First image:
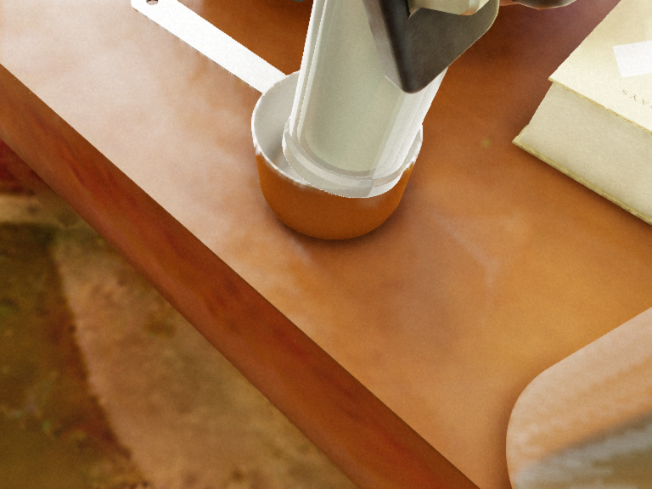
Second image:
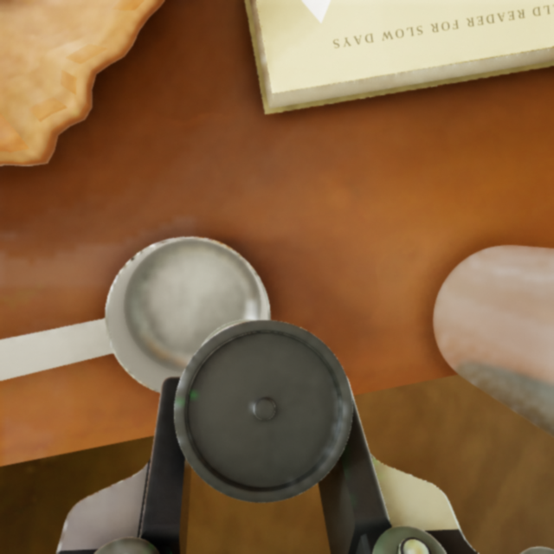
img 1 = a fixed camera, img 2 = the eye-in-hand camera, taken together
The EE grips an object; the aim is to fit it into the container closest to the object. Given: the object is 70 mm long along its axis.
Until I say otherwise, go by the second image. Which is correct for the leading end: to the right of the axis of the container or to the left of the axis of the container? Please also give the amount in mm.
right, 18.7 mm
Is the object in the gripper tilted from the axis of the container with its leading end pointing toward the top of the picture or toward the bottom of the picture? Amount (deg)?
down, 12°
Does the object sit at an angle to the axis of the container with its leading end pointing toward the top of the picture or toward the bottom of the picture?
down
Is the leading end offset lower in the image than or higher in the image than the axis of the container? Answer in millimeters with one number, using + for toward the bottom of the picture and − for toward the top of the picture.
14.9
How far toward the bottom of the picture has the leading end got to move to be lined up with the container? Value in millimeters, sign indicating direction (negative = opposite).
-14.9
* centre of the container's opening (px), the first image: [337, 122]
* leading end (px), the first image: [343, 152]
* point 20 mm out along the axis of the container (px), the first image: [343, 69]
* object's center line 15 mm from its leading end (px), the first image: [358, 106]
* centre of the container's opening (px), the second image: [188, 318]
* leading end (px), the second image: [247, 372]
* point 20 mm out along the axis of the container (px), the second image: [183, 331]
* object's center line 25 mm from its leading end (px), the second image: [251, 381]
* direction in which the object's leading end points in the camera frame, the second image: [-0.10, 0.09, 0.99]
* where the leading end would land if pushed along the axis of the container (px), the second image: [245, 361]
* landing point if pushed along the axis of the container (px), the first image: [339, 182]
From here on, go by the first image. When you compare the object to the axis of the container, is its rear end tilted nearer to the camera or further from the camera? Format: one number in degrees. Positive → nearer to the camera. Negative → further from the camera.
-8
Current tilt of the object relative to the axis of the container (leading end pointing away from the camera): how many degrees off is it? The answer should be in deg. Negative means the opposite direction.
-8
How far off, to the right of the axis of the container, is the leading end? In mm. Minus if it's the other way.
2.6
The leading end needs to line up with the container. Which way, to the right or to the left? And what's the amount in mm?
left, 2.6 mm
